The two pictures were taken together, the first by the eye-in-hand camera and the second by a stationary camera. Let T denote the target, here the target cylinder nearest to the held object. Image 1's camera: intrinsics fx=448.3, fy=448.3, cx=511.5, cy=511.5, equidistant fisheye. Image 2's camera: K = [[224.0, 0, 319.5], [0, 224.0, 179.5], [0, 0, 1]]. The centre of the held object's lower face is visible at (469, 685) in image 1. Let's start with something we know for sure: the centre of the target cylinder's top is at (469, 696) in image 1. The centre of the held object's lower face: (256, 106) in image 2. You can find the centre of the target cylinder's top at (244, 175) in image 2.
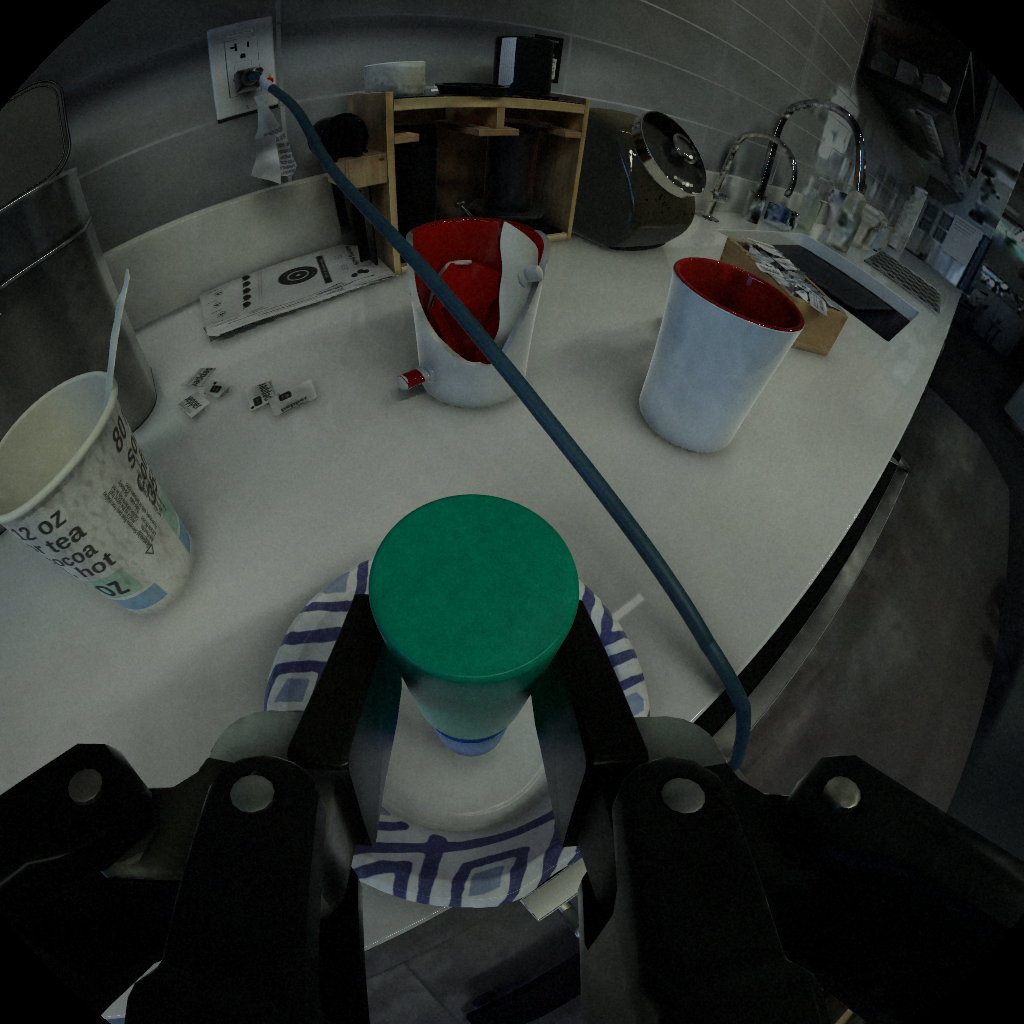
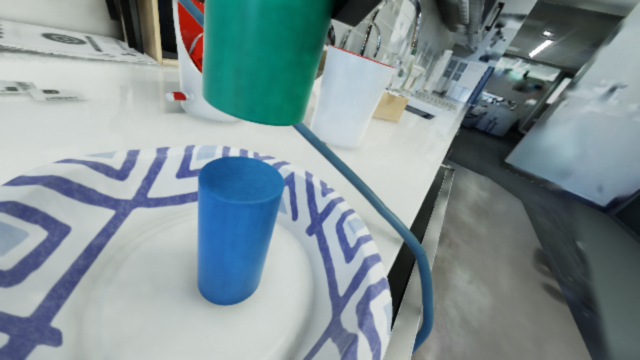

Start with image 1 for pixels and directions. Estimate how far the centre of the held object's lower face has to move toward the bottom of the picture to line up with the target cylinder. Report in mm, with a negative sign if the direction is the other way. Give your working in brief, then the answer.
Bottom at (469, 685), target cylinder at (469, 696)
Gap along the axis ≈ 26.0 mm
Pushed straight on, it lands at (470, 704)
Its miss has a component of 8.1 px toward the bottom of the picture
Scale that way ≈ 3.11 px/mm
Offset = 8.1 / 3.11 = 2.6 mm
Answer: -2.6
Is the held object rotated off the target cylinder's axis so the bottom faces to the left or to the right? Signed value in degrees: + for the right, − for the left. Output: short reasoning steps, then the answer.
Bottom at (469, 685)
50 mm back along its center line: (472, 608)
If it were straight, that would be at (468, 608)
The difference has a component of 4.8 px to the right
At about 6.61 px/mm, that's 4.8 / 6.61 = 0.7 mm
Its back end leans asin(0.7 / 50) = 1° that way, so its bottom points to the left
Answer: -1
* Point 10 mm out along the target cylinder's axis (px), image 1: (469, 689)
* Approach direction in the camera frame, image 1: [-0.08, 0.58, 0.81]
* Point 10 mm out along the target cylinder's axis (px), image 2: (248, 150)
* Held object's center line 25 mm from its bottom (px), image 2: (273, 2)
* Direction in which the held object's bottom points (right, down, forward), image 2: [-0.30, 0.82, 0.50]
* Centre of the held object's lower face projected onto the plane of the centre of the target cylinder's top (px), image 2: (245, 179)
